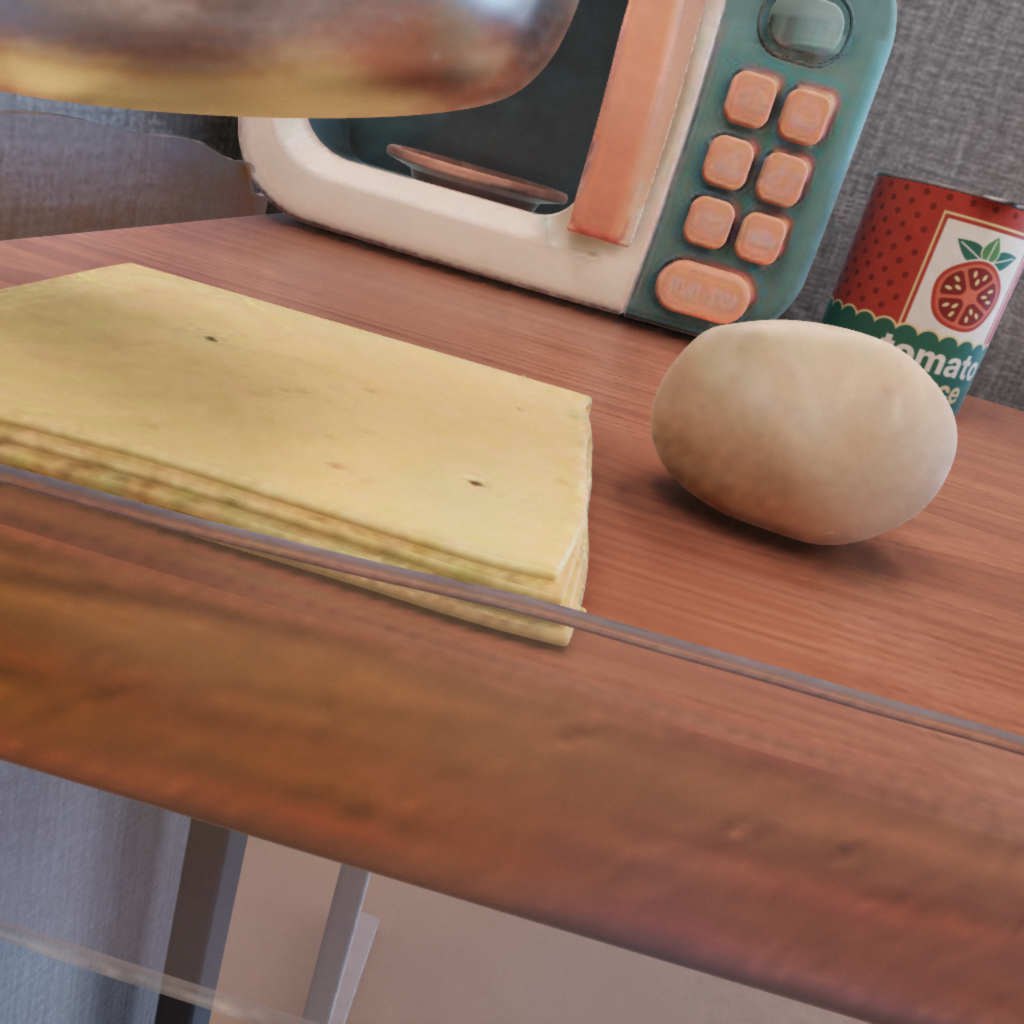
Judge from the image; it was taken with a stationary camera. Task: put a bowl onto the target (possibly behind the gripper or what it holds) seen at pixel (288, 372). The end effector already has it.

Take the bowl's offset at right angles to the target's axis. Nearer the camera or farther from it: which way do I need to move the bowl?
Nearer the camera.

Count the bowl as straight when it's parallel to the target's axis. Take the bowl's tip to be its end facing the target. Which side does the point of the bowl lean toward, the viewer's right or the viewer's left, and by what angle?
The viewer's right, 12°

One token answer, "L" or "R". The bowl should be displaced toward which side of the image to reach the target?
R

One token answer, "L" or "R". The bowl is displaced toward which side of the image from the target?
L

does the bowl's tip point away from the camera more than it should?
yes

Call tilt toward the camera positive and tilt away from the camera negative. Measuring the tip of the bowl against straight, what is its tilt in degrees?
-8°
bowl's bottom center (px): (235, 73)
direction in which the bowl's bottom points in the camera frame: [-0.08, 0.85, 0.52]
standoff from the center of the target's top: 43.7 mm
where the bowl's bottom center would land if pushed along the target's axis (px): (194, 347)
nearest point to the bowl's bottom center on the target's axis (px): (338, 103)
